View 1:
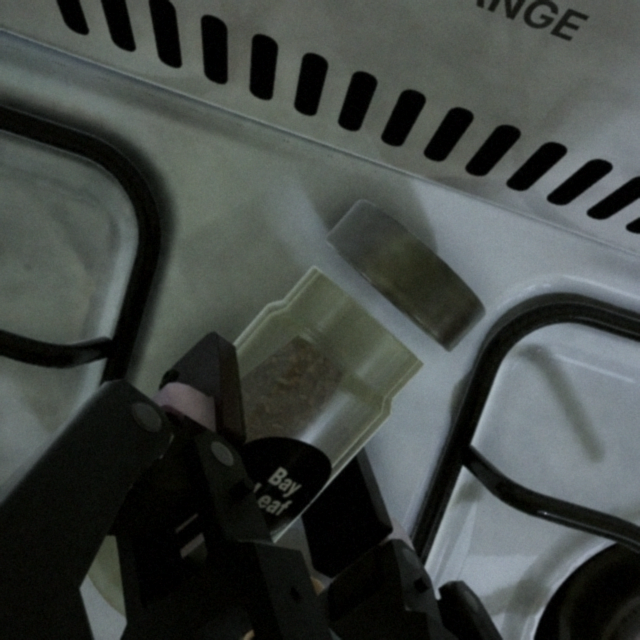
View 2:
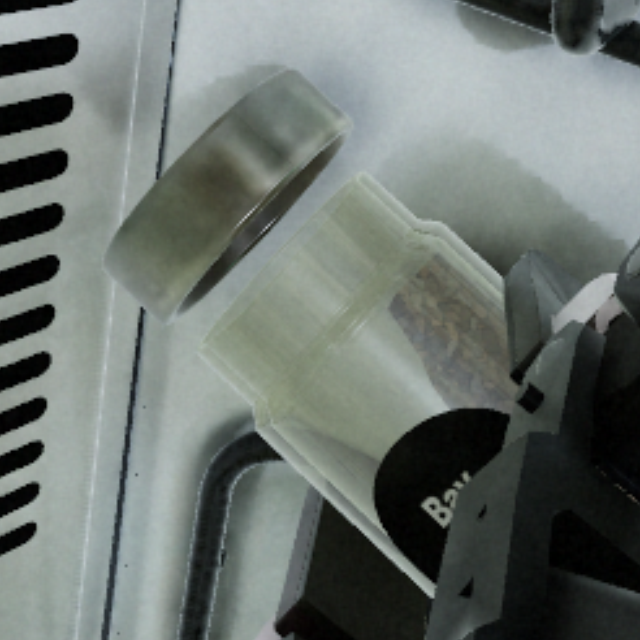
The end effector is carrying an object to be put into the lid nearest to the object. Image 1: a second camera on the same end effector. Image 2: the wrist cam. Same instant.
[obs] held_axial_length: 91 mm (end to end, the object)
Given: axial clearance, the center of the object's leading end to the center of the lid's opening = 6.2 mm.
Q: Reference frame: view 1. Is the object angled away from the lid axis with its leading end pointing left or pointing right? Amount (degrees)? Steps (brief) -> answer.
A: Leading end at (369, 314)
50 mm back along its center line: (242, 456)
If it were straight, that would be at (241, 454)
The difference has a component of 3.0 px right
At about 3.81 px/mm, that's 3.0 / 3.81 = 0.8 mm
Its tail end leans asin(0.8 / 50) = 1° that way, so its leading end points left
Answer: 1° left

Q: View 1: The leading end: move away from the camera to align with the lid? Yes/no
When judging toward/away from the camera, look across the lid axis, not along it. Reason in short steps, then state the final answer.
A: View 1: leading end at (369, 314), lid at (385, 296)
View 2: leading end at (282, 258), lid at (264, 223)
Let g be the gap along the axis, d the offset away from view 1's camera, and s the offset to the right in view 1
s ≈ 0.1 mm
In view 1 it looks 6.1 mm out along the axis: 1.0 g + 0.02 d = 6.1
In view 2 it looks 2.2 mm across the axis (down is positive): -0.81 d - 0.58 s = 2.2
Solving: g = 6.2 mm, d = -2.8 mm
Answer: yes

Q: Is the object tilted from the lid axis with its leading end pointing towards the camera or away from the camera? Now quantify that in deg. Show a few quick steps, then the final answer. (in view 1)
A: If it were straight, the object would be seen about 91° from end-on
It's seen about 91° from end-on
Its tail end leans 91 - 91 = 0°
Answer: 0°

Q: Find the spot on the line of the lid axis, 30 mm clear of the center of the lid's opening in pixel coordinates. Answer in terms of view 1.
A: (308, 380)

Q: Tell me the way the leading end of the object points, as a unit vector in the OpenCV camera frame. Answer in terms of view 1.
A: [0.66, -0.75, -0.08]

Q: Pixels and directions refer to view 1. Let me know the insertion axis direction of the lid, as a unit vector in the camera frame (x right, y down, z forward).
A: [0.67, -0.74, -0.09]

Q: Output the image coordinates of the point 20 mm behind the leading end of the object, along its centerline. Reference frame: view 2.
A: (374, 344)

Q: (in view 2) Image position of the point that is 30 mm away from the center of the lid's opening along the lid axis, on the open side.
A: (401, 349)

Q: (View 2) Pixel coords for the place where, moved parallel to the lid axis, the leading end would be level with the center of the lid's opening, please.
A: (254, 232)

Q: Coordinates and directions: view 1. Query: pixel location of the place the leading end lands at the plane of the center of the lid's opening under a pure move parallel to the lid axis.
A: (385, 296)

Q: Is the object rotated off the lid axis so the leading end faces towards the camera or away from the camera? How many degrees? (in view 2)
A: 1° away
